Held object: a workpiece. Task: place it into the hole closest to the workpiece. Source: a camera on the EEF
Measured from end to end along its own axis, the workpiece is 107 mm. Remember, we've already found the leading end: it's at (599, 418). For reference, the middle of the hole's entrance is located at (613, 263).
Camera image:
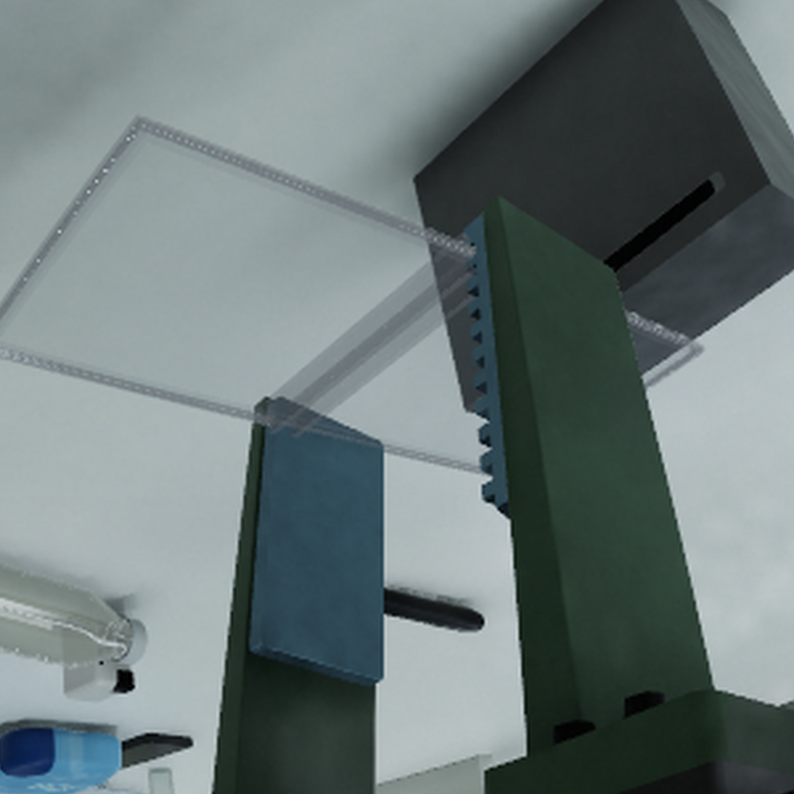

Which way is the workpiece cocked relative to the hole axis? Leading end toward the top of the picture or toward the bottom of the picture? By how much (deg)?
0 degrees
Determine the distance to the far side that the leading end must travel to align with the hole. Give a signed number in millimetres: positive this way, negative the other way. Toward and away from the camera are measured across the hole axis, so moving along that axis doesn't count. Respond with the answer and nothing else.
16.5
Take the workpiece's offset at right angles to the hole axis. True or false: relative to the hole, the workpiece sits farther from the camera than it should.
False
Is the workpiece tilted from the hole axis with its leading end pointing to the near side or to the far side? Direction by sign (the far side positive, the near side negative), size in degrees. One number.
1
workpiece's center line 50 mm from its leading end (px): (391, 361)
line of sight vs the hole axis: 44 degrees
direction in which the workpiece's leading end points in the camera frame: [0.76, 0.26, 0.60]
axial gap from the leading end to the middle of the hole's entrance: 6.2 mm
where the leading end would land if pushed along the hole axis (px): (619, 424)
